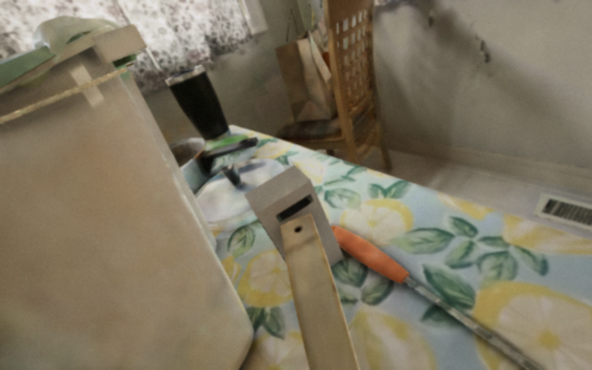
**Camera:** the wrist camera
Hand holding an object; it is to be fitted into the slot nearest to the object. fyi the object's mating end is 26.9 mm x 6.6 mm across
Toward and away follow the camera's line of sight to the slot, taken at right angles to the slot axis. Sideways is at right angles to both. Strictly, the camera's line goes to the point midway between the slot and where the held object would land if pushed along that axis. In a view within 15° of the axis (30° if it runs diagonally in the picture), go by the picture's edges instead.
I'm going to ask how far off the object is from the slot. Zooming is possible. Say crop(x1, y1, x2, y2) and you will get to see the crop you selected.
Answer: crop(260, 190, 400, 330)
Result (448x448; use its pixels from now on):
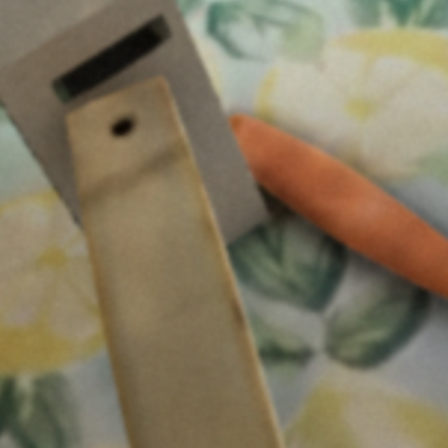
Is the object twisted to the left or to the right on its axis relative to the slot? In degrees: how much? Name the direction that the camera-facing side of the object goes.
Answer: 1 degree left
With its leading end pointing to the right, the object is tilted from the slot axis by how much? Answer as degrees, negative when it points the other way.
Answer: 15
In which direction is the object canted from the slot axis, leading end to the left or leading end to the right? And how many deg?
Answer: 15 degrees right
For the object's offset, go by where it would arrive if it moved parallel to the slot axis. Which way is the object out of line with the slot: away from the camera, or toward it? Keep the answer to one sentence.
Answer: It is out of line away from the camera.
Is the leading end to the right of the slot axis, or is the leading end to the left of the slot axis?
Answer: Left
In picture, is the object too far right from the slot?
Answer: No
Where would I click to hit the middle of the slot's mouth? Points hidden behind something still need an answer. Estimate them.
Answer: (113, 60)
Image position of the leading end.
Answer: (115, 100)
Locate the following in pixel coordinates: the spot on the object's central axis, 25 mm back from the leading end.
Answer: (135, 173)
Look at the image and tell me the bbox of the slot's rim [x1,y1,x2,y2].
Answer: [63, 23, 160, 95]
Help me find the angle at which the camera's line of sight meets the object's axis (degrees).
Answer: 43
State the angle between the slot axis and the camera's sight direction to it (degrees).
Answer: 39
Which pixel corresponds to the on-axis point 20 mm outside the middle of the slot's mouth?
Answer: (147, 101)
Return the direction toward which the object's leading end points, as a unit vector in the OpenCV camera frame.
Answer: [-0.18, -0.55, 0.81]
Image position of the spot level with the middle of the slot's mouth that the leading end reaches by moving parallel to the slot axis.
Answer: (105, 87)
